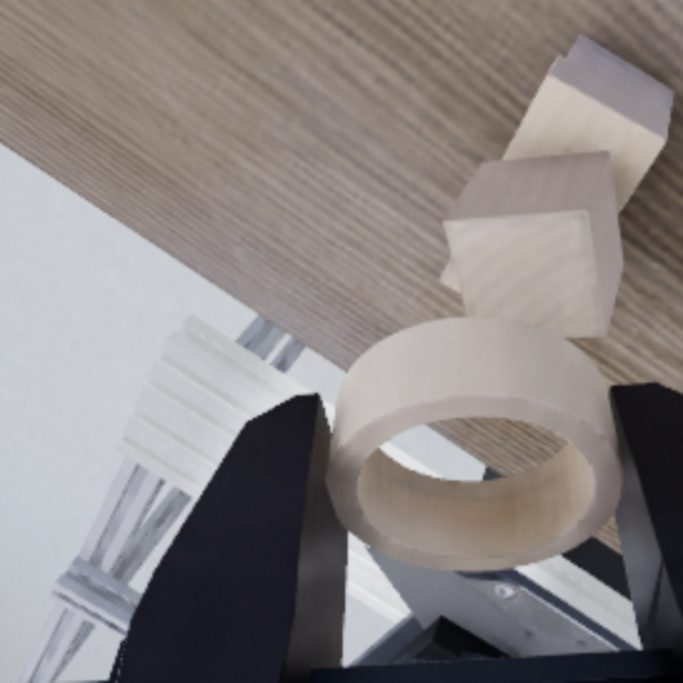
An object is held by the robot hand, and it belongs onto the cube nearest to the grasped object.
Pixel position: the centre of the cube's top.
(525, 280)
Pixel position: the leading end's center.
(473, 415)
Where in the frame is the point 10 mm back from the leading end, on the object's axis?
(475, 467)
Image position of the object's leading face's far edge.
(438, 494)
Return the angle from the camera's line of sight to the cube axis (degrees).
32
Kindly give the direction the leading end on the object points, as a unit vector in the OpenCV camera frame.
[-0.02, -0.70, 0.71]
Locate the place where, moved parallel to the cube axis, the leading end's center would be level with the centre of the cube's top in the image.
(531, 272)
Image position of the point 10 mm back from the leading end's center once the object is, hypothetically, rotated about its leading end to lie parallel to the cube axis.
(455, 459)
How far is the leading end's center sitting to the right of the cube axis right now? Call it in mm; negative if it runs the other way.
0.6
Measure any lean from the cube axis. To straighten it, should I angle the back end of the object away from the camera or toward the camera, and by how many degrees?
Toward the camera, 3 degrees
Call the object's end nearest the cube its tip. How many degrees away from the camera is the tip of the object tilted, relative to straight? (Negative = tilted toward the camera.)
-3°
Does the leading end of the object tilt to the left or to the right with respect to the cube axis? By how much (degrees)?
18° left
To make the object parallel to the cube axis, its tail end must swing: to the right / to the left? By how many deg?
18° left
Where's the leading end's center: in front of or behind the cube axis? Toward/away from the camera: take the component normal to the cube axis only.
In front
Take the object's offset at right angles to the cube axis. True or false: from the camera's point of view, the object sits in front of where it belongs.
True
